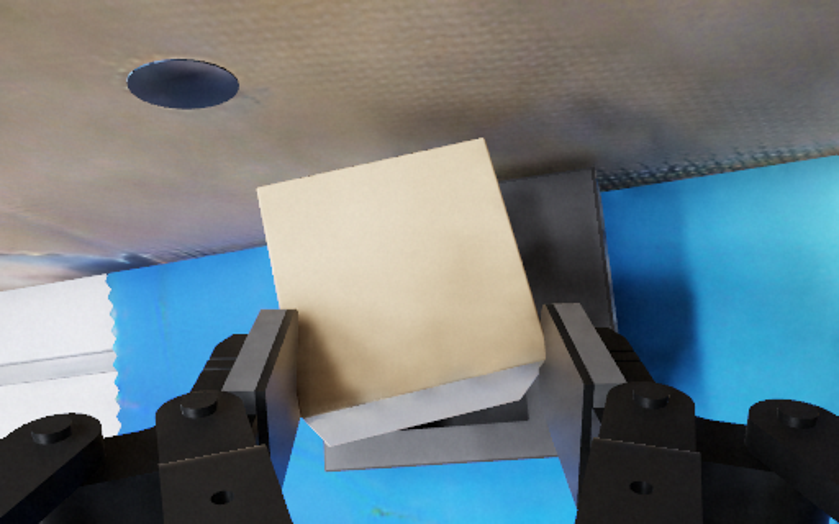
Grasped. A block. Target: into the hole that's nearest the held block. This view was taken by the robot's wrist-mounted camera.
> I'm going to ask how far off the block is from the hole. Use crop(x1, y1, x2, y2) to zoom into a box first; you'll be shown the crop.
crop(150, 64, 610, 524)
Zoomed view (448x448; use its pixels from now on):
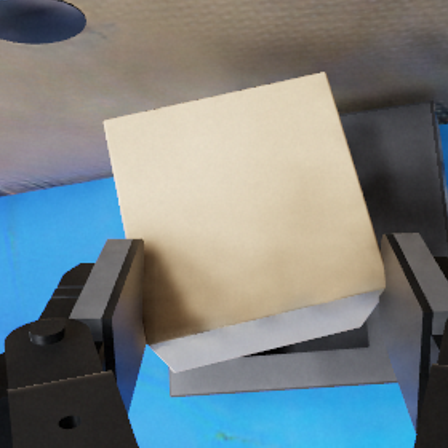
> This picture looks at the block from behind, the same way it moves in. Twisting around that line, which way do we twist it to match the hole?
Clockwise.
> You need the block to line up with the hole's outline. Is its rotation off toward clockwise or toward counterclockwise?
It's off toward counterclockwise.
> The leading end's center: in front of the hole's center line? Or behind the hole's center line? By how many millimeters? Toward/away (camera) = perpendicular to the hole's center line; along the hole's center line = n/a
0 mm
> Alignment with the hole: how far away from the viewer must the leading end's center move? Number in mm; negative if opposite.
0
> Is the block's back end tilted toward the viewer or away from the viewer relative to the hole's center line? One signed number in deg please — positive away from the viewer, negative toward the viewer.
-12
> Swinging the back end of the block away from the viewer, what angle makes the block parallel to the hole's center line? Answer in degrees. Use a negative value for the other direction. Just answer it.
12
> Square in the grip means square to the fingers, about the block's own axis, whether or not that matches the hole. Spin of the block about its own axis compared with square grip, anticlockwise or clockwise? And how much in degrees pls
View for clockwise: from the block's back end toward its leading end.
13° anticlockwise
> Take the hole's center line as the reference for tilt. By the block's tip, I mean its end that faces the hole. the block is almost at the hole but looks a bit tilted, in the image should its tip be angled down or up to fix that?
its tip should be angled up.
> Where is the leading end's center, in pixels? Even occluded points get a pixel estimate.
(246, 258)
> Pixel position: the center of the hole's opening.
(278, 270)
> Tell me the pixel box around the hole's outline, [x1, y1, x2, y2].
[196, 179, 369, 359]
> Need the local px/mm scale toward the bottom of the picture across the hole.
3.3
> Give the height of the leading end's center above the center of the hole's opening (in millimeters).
35
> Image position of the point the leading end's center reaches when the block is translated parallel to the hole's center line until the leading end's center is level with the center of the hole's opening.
(279, 270)
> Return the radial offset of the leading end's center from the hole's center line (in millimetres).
0
